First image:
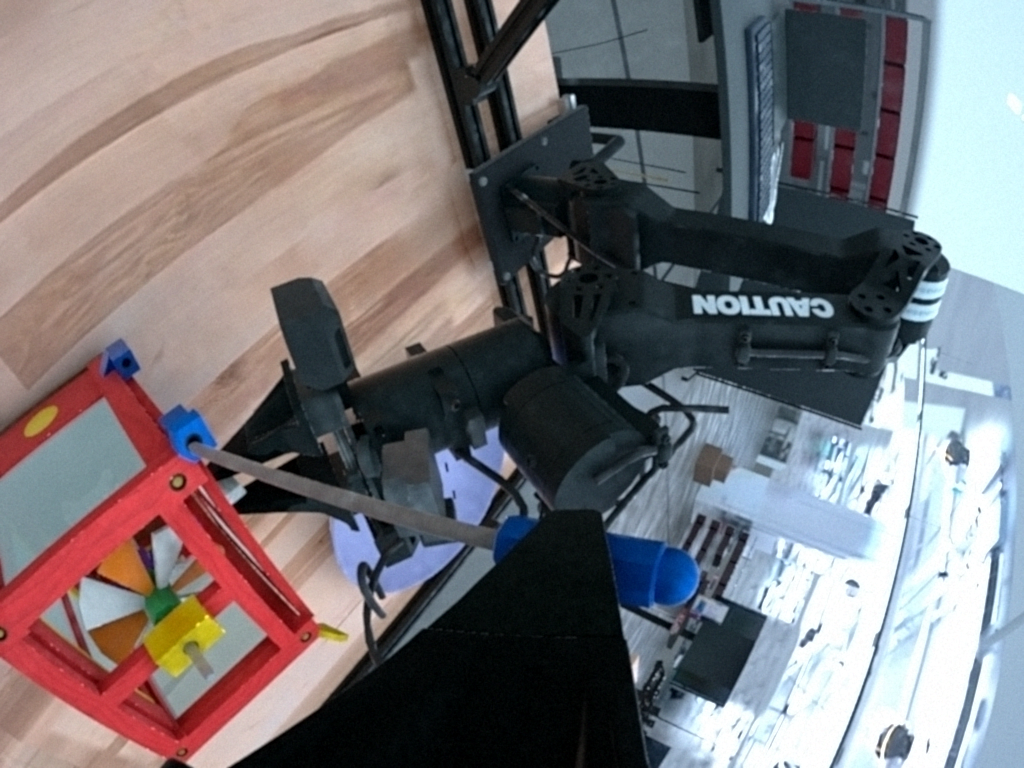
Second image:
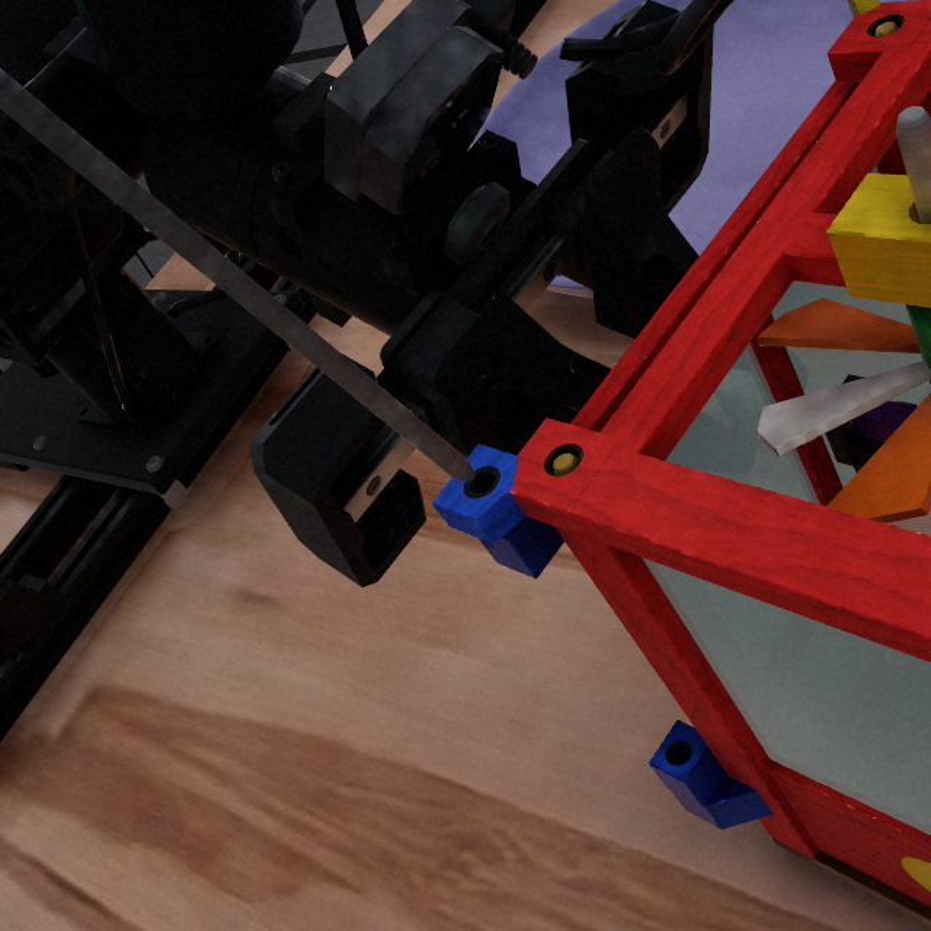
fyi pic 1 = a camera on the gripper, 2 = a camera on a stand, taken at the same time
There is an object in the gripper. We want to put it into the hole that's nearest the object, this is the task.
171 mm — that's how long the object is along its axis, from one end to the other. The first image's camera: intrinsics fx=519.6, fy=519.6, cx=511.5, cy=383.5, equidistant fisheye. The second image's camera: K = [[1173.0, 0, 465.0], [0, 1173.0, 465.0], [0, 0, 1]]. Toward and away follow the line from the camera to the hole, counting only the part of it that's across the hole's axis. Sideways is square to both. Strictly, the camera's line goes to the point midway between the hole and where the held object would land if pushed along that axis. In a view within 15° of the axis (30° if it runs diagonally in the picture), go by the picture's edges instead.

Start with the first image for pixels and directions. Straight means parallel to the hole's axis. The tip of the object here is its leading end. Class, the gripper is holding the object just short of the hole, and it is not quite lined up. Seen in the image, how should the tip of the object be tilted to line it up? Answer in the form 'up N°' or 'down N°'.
up 13°
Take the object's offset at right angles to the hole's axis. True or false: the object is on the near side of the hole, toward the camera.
True
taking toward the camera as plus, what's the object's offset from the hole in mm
+2.5 mm
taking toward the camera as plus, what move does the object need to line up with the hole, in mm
-2.5 mm
